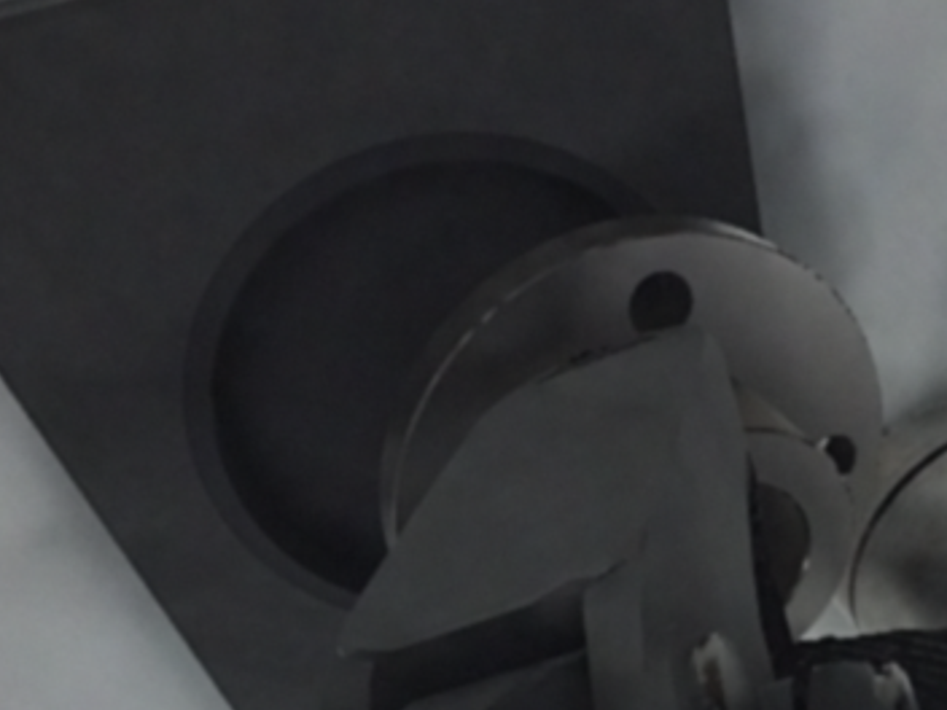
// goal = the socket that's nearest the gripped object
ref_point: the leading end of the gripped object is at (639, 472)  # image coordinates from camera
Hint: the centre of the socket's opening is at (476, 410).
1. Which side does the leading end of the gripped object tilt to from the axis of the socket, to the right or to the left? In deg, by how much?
Left, 2.5°

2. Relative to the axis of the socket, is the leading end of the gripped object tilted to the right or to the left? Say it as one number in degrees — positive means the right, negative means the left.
-2.5

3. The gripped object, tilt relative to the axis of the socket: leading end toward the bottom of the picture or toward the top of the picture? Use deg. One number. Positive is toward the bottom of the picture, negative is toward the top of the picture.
1.3

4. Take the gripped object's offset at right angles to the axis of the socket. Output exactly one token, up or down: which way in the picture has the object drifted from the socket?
up

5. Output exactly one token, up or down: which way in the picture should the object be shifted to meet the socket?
down

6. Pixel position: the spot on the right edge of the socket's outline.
(698, 369)

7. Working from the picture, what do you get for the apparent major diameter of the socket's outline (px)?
492 px

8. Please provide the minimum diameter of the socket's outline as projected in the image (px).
443 px

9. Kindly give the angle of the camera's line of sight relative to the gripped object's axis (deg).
35.4°

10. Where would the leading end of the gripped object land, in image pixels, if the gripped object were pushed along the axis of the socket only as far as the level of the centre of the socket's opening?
(570, 376)
